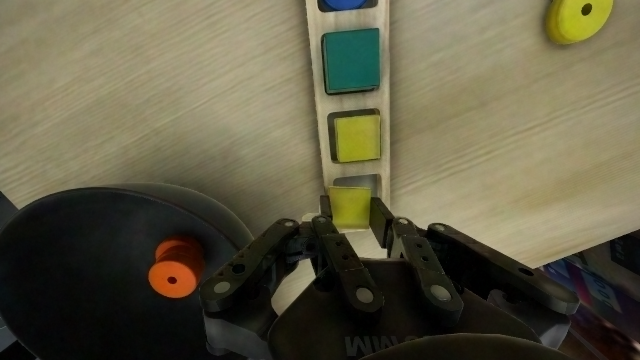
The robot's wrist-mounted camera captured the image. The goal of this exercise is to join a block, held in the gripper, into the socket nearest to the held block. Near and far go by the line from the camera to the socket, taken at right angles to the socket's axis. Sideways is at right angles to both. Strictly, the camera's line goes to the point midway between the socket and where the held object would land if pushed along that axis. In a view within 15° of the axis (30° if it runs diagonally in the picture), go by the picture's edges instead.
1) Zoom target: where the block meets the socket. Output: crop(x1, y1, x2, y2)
crop(280, 140, 390, 250)
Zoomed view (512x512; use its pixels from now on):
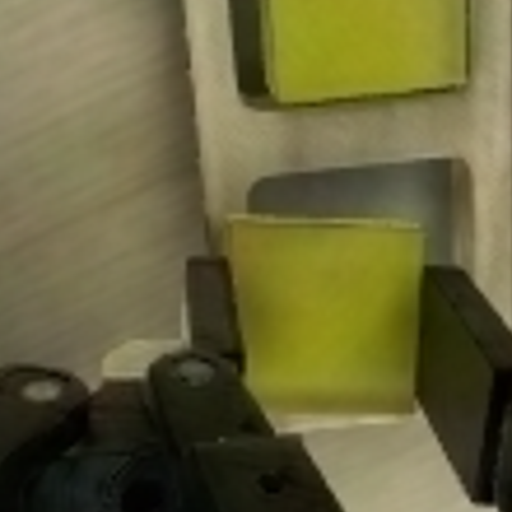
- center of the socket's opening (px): (363, 271)
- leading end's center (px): (312, 309)
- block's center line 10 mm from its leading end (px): (322, 319)
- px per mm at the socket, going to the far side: 5.1
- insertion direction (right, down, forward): [-0.04, -0.29, 0.96]
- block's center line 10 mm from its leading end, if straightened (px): (321, 333)
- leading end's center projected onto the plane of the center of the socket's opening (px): (307, 297)
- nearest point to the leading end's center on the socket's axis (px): (369, 282)

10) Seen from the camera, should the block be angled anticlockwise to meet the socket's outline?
Yes

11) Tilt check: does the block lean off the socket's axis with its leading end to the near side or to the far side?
far side

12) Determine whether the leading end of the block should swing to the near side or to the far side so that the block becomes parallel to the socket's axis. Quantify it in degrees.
near side, 13 degrees
